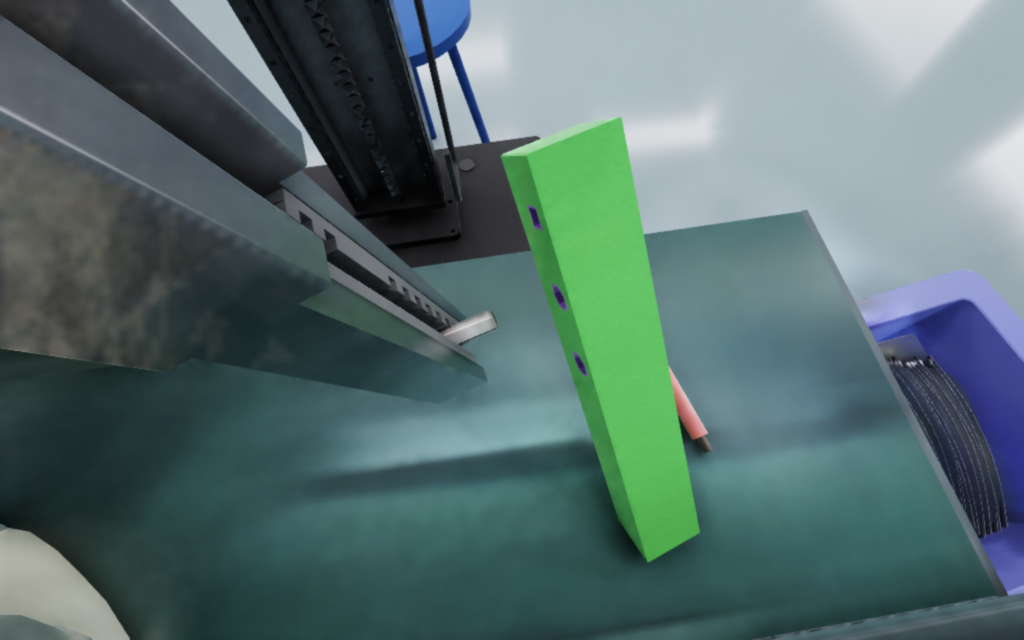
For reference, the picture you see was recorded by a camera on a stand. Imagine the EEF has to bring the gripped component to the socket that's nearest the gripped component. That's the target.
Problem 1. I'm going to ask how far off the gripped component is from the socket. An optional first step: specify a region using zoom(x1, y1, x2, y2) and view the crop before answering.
zoom(390, 210, 590, 410)
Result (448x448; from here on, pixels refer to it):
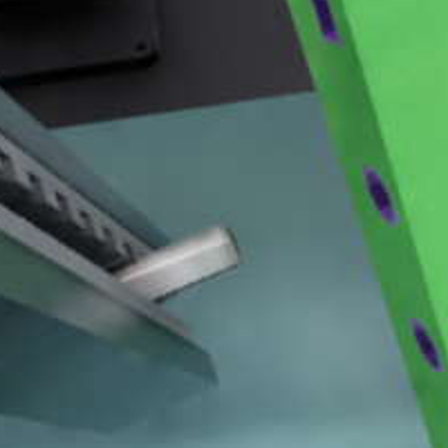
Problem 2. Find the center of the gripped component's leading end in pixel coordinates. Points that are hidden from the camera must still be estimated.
(234, 243)
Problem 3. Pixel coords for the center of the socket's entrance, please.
(379, 196)
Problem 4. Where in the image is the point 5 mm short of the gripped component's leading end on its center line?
(183, 265)
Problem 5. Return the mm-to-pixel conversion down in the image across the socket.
11.3
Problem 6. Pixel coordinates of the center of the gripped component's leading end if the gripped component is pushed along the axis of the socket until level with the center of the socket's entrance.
(364, 184)
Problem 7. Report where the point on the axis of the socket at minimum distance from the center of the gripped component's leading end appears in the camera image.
(245, 257)
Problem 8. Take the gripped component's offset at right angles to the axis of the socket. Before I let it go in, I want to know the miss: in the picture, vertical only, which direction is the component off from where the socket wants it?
Up
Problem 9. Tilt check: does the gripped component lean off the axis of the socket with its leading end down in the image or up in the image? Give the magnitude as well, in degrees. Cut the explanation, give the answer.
1 degree down
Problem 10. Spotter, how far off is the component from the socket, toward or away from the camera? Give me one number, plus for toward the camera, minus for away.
-3 mm
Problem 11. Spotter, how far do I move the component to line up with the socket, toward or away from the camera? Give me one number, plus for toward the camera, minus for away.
+3 mm
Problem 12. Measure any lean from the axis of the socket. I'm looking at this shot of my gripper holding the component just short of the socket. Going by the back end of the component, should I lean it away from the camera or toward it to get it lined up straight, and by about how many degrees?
Toward the camera, 11°
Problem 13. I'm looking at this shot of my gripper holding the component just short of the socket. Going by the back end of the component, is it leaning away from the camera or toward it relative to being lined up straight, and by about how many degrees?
Away from the camera, 11°
